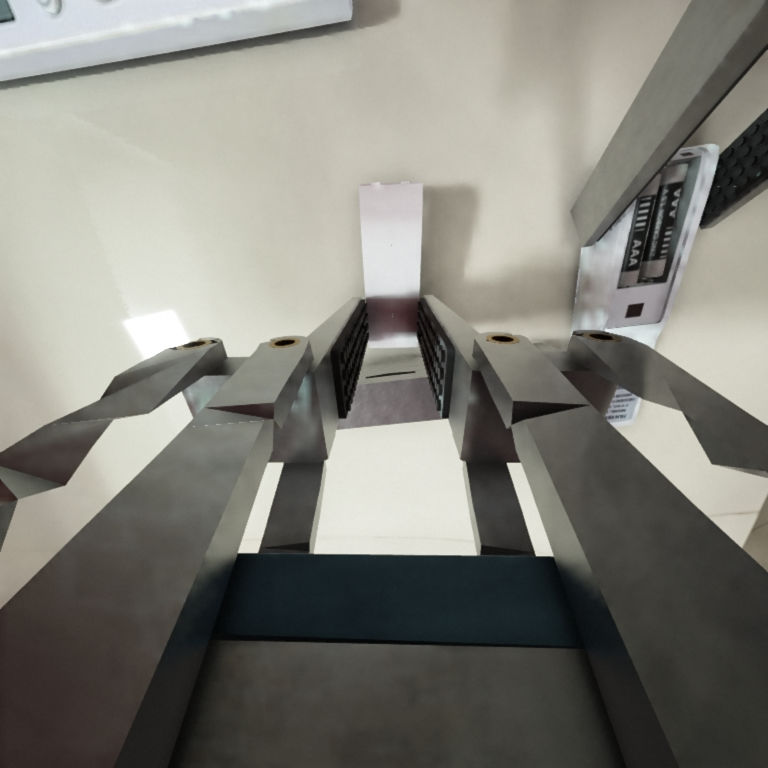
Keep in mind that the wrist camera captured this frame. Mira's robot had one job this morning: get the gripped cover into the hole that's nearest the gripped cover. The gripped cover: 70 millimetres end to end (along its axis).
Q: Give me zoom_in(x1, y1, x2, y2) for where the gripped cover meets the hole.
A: zoom_in(270, 130, 580, 440)
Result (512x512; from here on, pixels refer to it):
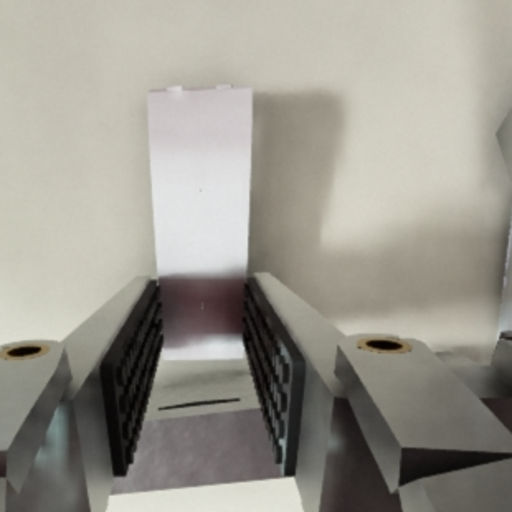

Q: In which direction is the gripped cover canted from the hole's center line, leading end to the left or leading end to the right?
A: Left

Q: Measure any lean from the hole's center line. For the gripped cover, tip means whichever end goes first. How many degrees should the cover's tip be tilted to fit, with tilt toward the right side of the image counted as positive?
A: 6°

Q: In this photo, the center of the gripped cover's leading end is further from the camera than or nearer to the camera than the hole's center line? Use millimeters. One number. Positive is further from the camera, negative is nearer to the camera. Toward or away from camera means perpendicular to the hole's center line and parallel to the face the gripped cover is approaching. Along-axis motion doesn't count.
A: 6

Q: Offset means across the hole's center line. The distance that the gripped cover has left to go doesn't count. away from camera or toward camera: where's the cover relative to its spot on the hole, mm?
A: away from camera, 6 mm

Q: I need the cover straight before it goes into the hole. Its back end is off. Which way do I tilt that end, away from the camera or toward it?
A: Away from the camera.

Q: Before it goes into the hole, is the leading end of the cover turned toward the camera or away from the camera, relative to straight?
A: away
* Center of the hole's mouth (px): (198, 403)
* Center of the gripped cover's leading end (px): (203, 358)
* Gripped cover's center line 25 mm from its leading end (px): (201, 277)
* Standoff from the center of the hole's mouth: 13 mm
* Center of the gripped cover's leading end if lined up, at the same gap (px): (193, 364)
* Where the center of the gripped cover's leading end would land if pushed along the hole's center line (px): (207, 396)
